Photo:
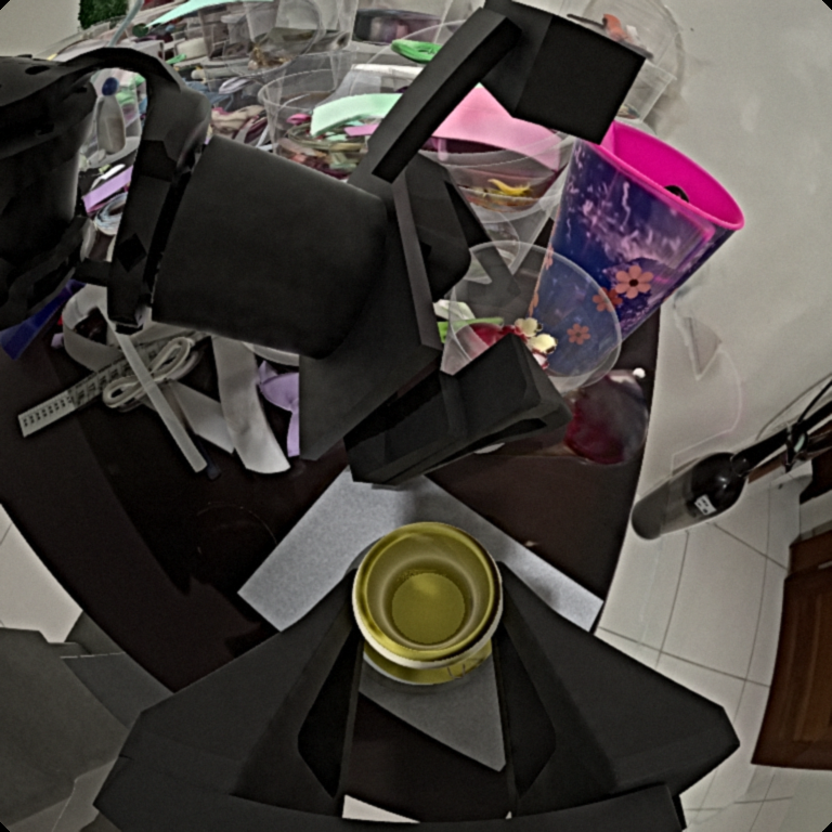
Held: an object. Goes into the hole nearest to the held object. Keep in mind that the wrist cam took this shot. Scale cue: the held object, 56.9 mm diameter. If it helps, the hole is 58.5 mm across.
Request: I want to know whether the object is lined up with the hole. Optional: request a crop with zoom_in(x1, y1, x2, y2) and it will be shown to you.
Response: zoom_in(320, 430, 600, 710)
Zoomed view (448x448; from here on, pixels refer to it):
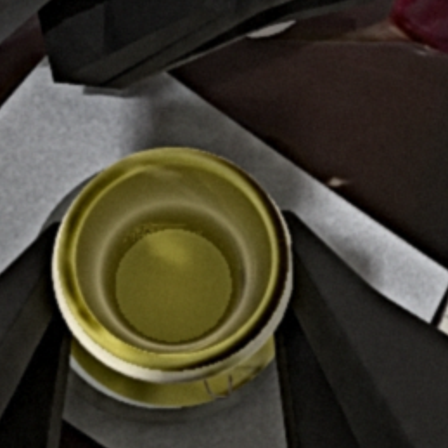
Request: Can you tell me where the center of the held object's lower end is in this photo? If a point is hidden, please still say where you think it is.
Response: (173, 286)
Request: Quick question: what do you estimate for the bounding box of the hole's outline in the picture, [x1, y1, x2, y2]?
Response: [43, 173, 284, 408]
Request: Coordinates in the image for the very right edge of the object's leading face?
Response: (296, 280)
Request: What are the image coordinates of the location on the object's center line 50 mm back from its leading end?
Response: (169, 266)
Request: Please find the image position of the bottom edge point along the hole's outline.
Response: (167, 408)
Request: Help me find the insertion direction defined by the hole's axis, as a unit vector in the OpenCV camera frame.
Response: [-0.14, 0.46, 0.88]
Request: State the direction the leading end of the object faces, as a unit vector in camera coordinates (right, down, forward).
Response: [0.04, 0.52, 0.85]
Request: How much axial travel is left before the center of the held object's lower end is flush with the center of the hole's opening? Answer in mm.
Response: Unclear when looking along the axis: roughly 0 to 8 mm. A look from the side would help.
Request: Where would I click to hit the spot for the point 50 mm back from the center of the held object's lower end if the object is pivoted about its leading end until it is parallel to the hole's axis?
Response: (228, 285)
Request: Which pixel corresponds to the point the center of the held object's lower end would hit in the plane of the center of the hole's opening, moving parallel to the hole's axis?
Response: (169, 286)
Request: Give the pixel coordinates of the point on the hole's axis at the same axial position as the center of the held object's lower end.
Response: (171, 290)
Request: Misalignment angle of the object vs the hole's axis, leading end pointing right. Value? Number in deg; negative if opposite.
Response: 10
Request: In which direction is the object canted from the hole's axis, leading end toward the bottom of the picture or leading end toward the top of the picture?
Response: Down
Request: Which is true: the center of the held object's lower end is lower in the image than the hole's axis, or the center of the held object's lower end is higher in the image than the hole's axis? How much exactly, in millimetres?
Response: Higher, 1 mm
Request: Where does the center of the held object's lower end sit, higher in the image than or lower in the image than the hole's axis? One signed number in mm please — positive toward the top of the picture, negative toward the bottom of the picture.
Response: 1
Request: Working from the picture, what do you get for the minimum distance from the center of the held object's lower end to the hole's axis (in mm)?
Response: 1 mm
